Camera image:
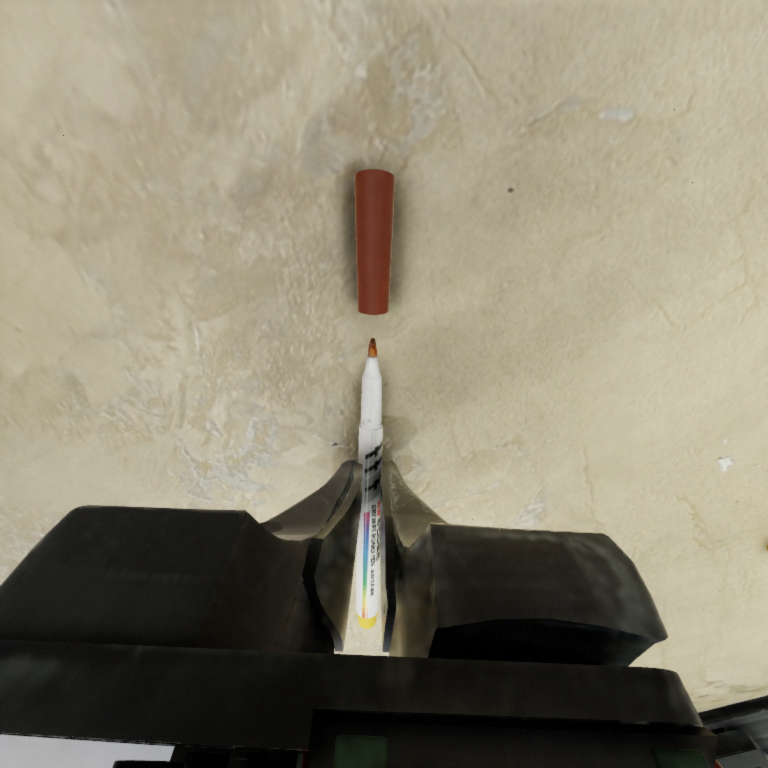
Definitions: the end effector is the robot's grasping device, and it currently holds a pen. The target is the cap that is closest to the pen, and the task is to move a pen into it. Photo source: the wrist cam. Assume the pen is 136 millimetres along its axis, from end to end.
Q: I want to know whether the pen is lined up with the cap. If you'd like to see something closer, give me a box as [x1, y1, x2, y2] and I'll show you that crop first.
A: [290, 270, 460, 440]
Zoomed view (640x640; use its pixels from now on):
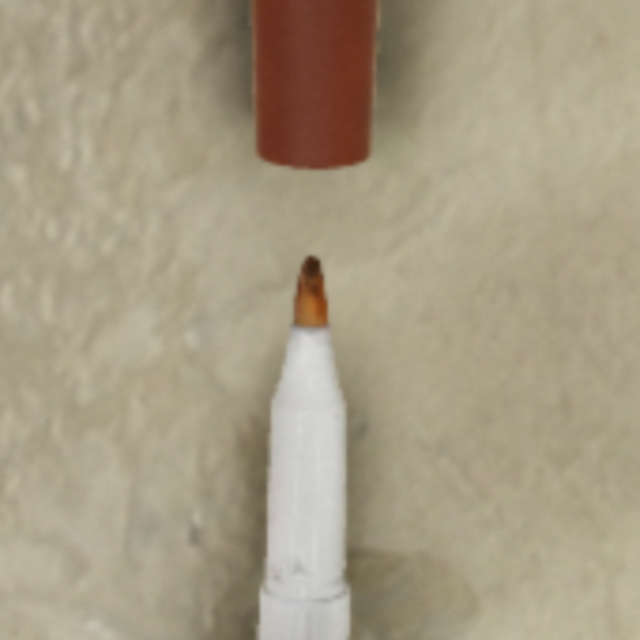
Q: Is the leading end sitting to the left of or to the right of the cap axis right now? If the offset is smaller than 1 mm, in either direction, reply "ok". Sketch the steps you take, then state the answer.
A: Leading end at (311, 254), cap at (313, 153)
Gap along the axis ≈ 12.9 mm
Pushed straight in, it lands at (313, 130)
Its miss has a component of 0.9 px left
Scale that way ≈ 10.44 px/mm
Offset = 0.9 / 10.44 = 0.1 mm
Answer: ok
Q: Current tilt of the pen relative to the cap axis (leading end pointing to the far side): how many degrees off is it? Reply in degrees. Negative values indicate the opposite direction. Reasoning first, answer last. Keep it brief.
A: Leading end at (311, 254)
30 mm back along its center line: (306, 531)
If it were straight, that would be at (308, 504)
The difference has a component of 33.7 px to the near side
At about 4.67 px/mm, that's 33.7 / 4.67 = 7.2 mm
Its rear end leans asin(7.2 / 30) = 14° that way, so its leading end points to the far side
Answer: 14
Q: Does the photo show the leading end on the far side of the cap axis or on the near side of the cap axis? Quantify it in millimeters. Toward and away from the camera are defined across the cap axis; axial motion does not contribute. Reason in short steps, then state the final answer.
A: Leading end at (311, 254), cap at (313, 153)
Gap along the axis ≈ 12.9 mm
Pushed straight in, it lands at (313, 130)
Its miss has a component of 23.2 px to the far side
Scale that way ≈ 2.72 px/mm
Offset = 23.2 / 2.72 = 8.5 mm
Answer: far side, 8.5 mm
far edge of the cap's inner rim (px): (313, 140)
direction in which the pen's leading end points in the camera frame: [0.03, -0.97, -0.23]
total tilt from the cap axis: 14°
